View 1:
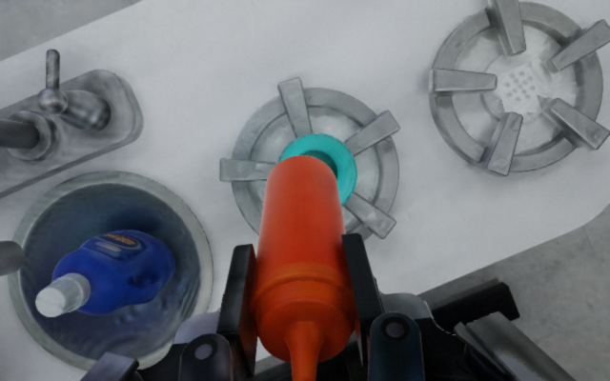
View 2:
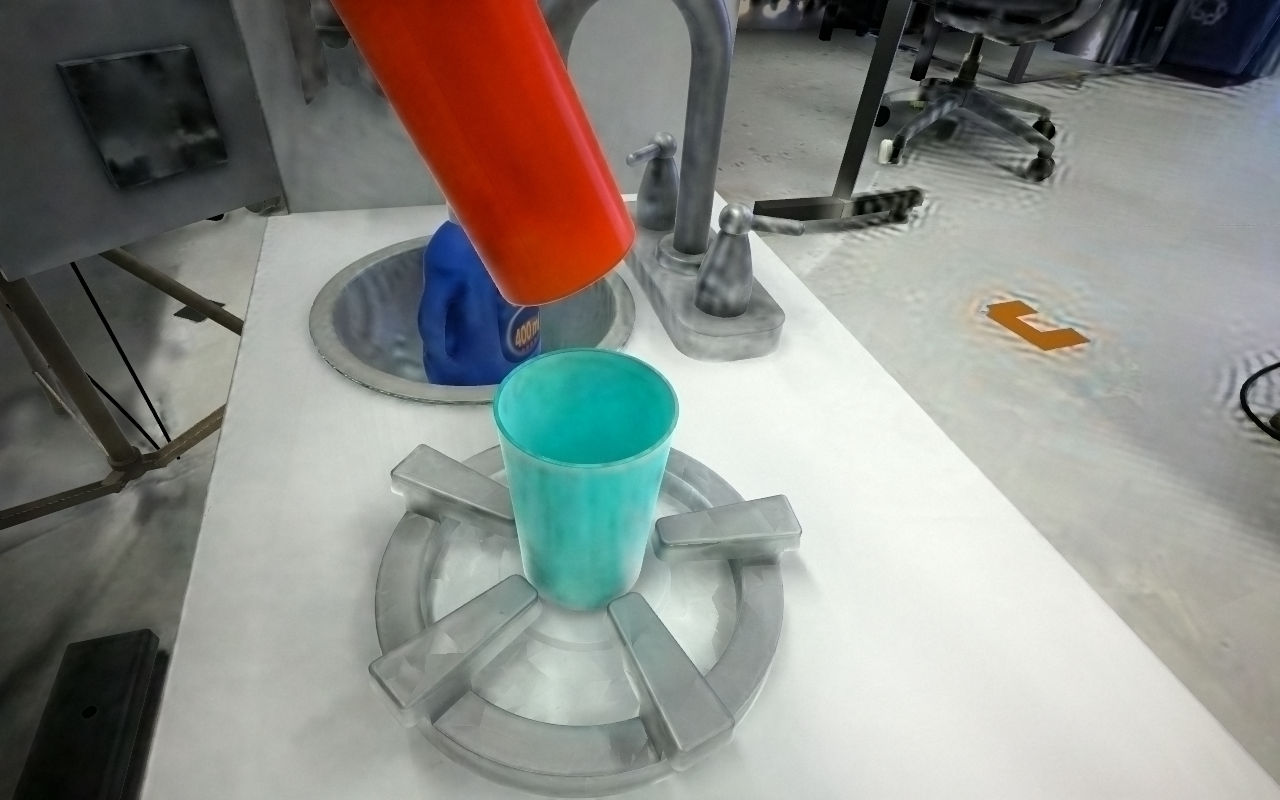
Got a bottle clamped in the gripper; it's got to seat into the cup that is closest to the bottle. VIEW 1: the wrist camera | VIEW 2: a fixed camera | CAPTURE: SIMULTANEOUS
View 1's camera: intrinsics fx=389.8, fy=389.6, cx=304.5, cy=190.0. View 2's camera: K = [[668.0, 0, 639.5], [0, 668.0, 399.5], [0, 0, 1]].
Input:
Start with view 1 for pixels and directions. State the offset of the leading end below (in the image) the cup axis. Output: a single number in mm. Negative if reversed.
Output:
+6.5

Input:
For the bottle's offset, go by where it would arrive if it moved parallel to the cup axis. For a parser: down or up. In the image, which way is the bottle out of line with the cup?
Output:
down

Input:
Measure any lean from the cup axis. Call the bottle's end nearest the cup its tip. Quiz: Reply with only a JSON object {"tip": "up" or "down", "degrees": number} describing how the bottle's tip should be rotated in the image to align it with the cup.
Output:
{"tip": "down", "degrees": 27.3}

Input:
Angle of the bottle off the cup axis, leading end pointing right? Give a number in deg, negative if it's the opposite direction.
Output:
-0.9

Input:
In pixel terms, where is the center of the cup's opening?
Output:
(316, 173)

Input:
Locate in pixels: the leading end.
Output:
(301, 186)

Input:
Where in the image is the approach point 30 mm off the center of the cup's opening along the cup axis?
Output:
(318, 173)

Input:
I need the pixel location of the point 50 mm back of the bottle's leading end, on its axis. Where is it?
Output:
(303, 247)

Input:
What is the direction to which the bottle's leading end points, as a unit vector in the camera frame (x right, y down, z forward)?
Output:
[-0.02, -0.49, 0.87]

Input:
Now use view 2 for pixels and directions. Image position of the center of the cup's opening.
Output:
(587, 401)

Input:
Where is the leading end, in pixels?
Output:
(569, 263)

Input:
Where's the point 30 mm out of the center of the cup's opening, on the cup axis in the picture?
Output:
(590, 304)

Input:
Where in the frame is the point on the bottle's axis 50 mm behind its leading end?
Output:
(456, 52)

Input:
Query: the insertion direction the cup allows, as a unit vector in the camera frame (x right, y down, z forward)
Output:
[-0.08, 0.76, 0.64]

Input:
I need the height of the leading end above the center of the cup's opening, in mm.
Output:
35.2 mm

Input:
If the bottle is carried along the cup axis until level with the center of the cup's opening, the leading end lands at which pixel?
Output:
(568, 378)

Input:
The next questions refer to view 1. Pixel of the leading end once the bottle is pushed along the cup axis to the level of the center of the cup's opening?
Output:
(301, 184)

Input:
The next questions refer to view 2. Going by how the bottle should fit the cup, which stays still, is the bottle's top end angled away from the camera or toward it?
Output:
The top end is angled 3.3 degrees away from the camera.

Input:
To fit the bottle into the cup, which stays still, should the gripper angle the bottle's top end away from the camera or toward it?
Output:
Angle the top end 3.3 degrees toward the camera.
